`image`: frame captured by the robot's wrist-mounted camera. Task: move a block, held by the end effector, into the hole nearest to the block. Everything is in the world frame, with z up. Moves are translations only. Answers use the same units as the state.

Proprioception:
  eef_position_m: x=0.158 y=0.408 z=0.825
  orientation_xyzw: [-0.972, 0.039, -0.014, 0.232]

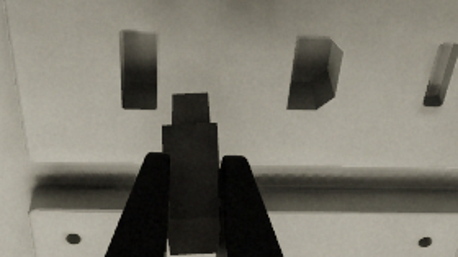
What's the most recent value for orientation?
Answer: [-0.972, 0.039, -0.014, 0.232]
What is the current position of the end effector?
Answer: x=0.158 y=0.408 z=0.825
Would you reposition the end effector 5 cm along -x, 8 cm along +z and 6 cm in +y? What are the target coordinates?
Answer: x=0.108 y=0.468 z=0.905
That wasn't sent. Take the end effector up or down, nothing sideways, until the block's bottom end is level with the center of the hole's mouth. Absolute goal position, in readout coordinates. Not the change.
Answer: x=0.158 y=0.408 z=0.805
